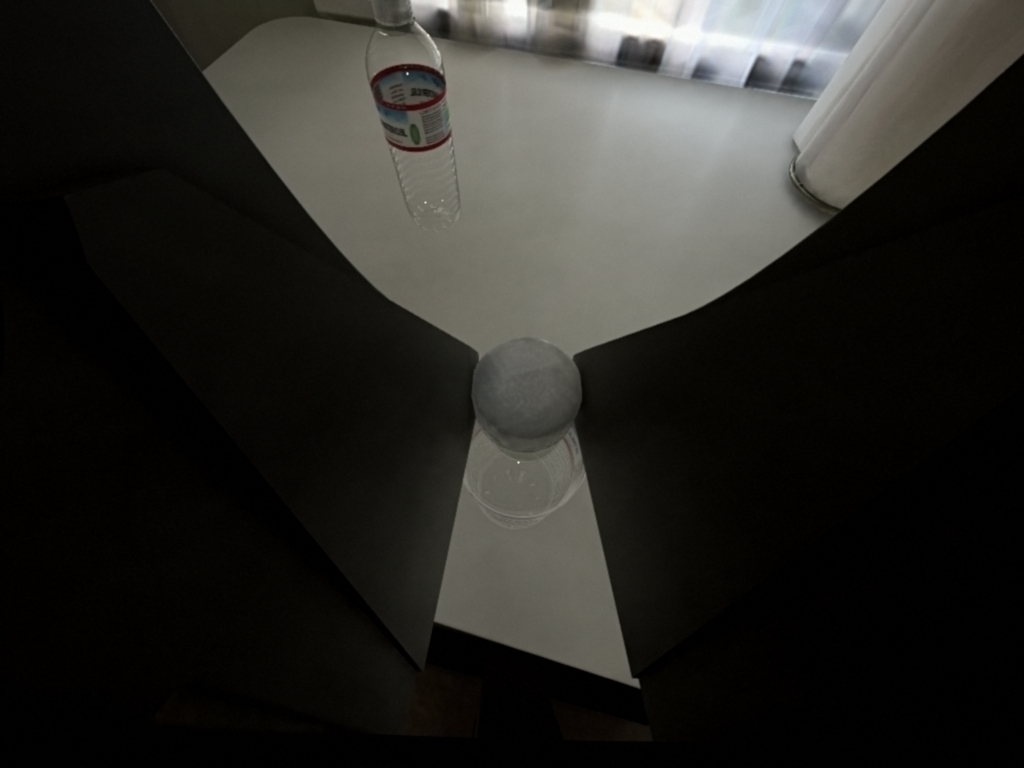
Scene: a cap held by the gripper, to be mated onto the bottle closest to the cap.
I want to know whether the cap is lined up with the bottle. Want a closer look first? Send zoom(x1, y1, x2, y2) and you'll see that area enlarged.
zoom(440, 330, 640, 530)
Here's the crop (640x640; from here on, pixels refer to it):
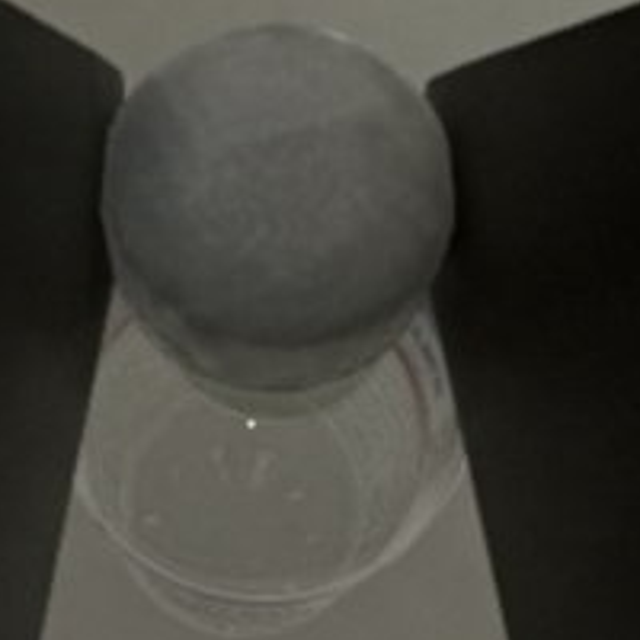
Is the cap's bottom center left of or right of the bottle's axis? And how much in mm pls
1.4 mm left
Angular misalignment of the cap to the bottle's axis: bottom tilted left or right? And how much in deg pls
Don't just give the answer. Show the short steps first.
Bottom at (271, 238)
10 mm back along its center line: (275, 195)
If it were straight, that would be at (277, 193)
The difference has a component of 1.0 px left
At about 12.4 px/mm, that's 1.0 / 12.4 = 0.1 mm
Its rear end leans asin(0.1 / 10) = 1° that way, so its bottom points right
Final answer: 1° right
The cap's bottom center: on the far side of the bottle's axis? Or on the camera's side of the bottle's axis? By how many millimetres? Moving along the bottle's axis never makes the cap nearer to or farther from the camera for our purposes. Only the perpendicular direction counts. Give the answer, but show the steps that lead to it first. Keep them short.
Bottom at (271, 238), bottle at (276, 295)
Gap along the axis ≈ 38.3 mm
Pushed straight on, it lands at (255, 354)
Its miss has a component of 62.1 px towards the camera
Scale that way ≈ 7.99 px/mm
Offset = 62.1 / 7.99 = 7.8 mm
Final answer: 7.8 mm to the camera's side
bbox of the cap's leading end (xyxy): [110, 96, 432, 397]
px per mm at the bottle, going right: 8.2
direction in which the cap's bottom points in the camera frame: [-0.01, 0.40, 0.92]
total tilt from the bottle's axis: 1°
